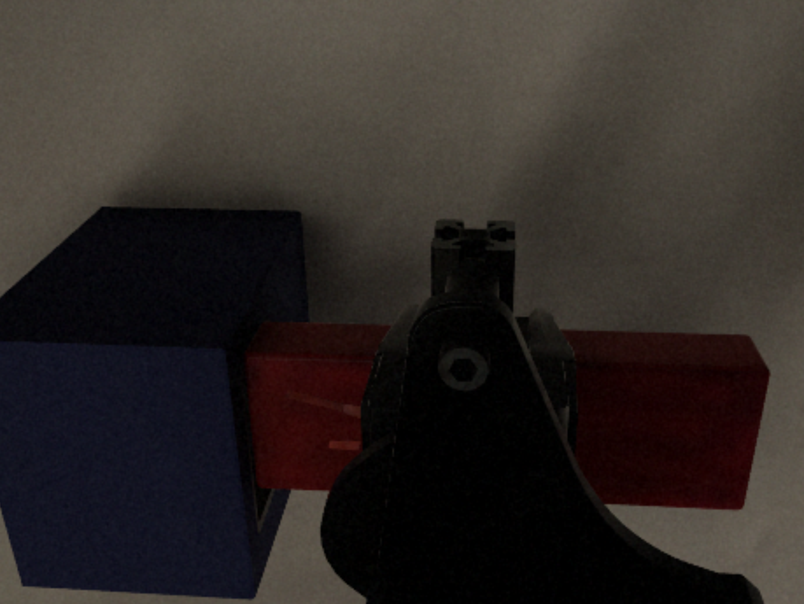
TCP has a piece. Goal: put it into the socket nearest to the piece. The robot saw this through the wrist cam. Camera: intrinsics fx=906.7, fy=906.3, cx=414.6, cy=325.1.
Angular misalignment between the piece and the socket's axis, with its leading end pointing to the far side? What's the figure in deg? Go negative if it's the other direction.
0
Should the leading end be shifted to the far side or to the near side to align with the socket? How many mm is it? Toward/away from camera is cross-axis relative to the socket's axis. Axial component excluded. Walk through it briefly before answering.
Leading end at (256, 403), socket at (261, 430)
Gap along the axis ≈ 0.7 mm
Pushed straight in, it lands at (253, 403)
Its miss has a component of 9.9 px to the near side
Scale that way ≈ 1.29 px/mm
Offset = 9.9 / 1.29 = 7.7 mm
Answer: far side, 7.7 mm
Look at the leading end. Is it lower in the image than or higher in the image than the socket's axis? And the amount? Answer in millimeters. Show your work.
Leading end at (256, 403), socket at (261, 430)
Gap along the axis ≈ 0.7 mm
Pushed straight in, it lands at (253, 403)
Its miss has a component of 26.5 px toward the top of the picture
Scale that way ≈ 5.16 px/mm
Offset = 26.5 / 5.16 = 5.1 mm
Answer: higher, 5.1 mm
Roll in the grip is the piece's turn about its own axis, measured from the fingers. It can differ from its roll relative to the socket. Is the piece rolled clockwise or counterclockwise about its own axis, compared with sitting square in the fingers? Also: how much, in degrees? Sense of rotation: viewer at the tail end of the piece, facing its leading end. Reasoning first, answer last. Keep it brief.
Across its leading end, its midline runs from (251, 335) to (261, 467)
Square in the fingers, that would run from (251, 336) to (262, 466)
So it's rolled about 1° clockwise
Answer: clockwise, 1°
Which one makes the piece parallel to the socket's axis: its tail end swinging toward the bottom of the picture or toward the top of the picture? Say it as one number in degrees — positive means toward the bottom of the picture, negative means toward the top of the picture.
-1
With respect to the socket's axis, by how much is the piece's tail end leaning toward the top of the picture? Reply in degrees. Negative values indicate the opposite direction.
-1
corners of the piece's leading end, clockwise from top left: (261, 318), (270, 447), (252, 489), (241, 353)
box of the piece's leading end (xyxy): [241, 318, 270, 489]
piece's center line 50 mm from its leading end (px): (520, 418)
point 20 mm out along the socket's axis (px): (361, 434)
